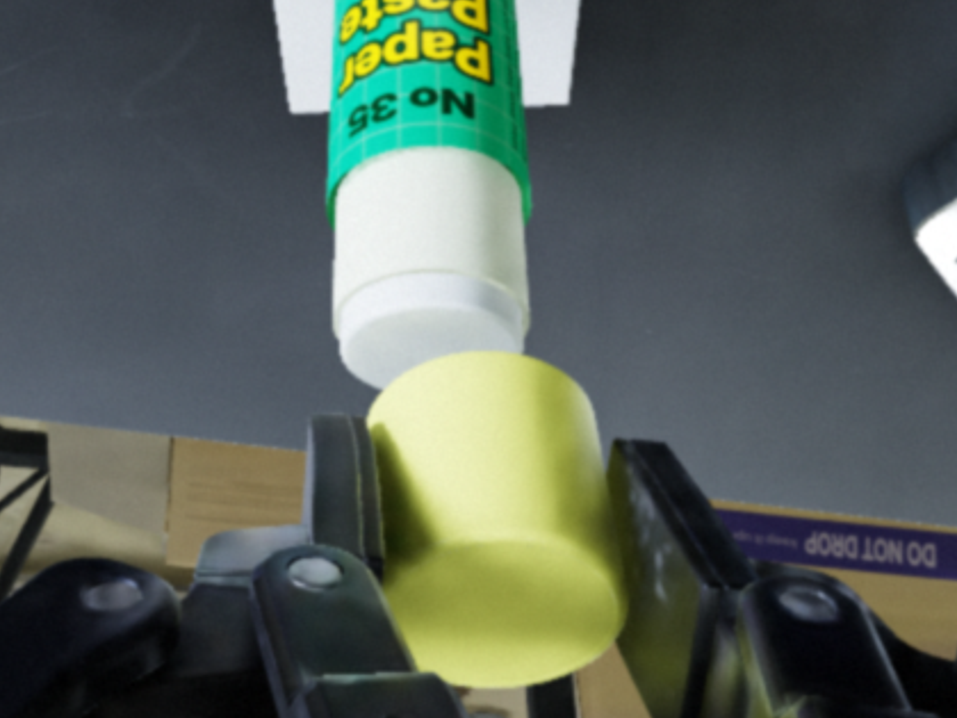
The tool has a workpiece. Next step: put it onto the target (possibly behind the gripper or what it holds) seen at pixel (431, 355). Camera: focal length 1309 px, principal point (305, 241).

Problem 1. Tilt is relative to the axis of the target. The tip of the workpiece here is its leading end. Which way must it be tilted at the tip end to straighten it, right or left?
right

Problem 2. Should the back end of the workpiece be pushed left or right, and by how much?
Left, 2°

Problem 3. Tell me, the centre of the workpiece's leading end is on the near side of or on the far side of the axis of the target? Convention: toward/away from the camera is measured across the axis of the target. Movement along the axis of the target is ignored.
far side

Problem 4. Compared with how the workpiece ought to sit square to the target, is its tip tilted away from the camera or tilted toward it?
Away from the camera

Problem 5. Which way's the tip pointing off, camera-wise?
Away from the camera.

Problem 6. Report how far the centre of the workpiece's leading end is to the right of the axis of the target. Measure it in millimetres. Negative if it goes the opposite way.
6

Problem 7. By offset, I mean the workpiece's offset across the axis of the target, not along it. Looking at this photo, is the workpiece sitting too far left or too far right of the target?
It's sitting too far right.
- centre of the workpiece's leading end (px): (479, 433)
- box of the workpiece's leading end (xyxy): [365, 349, 594, 508]
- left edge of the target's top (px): (339, 357)
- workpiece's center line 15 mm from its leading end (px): (488, 522)
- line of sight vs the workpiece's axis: 47 degrees
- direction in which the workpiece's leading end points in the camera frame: [0.03, -0.62, 0.78]
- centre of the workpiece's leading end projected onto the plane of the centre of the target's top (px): (476, 367)
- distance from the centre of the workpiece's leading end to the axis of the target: 7 mm
